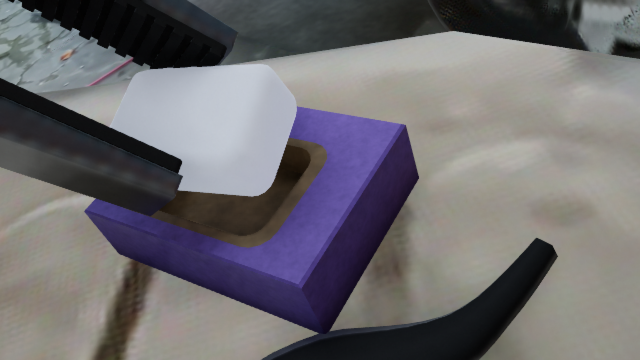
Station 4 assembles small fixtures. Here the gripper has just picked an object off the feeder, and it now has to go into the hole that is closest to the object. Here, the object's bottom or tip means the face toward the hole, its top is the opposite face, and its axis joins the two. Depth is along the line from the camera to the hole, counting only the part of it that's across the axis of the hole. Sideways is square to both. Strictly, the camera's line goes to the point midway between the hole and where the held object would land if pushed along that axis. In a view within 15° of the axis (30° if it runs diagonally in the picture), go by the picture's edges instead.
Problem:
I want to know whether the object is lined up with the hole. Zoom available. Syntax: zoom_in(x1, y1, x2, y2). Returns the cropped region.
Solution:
zoom_in(80, 0, 440, 360)
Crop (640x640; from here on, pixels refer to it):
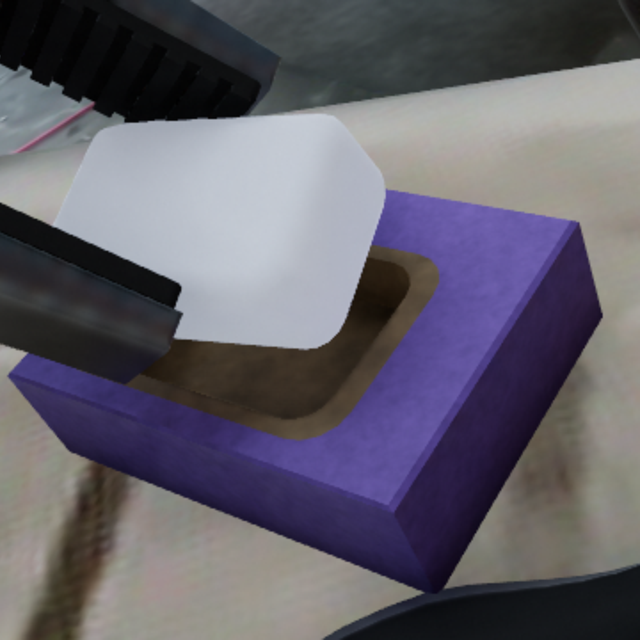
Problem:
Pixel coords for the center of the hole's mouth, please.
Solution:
[246, 312]
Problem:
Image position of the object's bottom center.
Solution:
[243, 260]
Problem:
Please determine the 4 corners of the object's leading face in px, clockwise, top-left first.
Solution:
[165, 181], [398, 179], [339, 357], [98, 336]
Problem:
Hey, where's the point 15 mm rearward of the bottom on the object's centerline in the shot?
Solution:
[175, 197]
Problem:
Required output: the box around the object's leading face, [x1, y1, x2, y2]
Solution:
[98, 179, 398, 357]
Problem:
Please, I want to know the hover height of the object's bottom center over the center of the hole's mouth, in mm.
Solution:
5.9 mm
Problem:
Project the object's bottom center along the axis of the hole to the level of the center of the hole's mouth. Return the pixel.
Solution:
[260, 292]
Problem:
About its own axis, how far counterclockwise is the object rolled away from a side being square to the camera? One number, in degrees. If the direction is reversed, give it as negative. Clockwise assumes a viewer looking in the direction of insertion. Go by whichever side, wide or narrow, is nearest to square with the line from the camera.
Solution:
+31
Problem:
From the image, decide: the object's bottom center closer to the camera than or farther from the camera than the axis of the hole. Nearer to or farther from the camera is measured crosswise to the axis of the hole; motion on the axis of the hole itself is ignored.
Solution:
farther
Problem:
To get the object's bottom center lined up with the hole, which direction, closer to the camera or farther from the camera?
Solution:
closer
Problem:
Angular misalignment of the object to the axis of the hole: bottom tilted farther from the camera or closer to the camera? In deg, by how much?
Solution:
farther, 8 deg
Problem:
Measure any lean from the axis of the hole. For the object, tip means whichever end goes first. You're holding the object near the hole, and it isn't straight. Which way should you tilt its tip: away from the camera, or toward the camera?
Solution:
toward
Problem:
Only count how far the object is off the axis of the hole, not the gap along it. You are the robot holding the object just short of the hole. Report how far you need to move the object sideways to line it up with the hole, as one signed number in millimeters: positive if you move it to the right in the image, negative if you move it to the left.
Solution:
-3.0 mm
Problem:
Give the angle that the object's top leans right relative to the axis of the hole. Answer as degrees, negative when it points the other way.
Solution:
-14
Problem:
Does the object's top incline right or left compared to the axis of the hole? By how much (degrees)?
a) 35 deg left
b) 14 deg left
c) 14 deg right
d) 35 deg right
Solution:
b
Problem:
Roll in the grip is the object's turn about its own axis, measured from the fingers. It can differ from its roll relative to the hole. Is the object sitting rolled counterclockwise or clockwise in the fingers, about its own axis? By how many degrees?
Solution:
clockwise, 1 deg
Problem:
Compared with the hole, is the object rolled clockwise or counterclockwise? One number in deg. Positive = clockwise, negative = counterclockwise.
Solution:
-9
